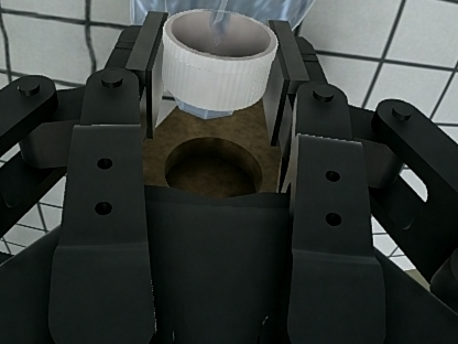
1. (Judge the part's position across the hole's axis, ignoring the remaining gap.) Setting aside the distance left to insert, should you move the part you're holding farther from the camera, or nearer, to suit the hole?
Nearer
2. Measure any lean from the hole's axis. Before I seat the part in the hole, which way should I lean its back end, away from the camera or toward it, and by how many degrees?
Toward the camera, by 4 degrees.
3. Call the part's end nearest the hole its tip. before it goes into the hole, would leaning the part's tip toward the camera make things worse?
yes
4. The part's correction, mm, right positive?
5 mm
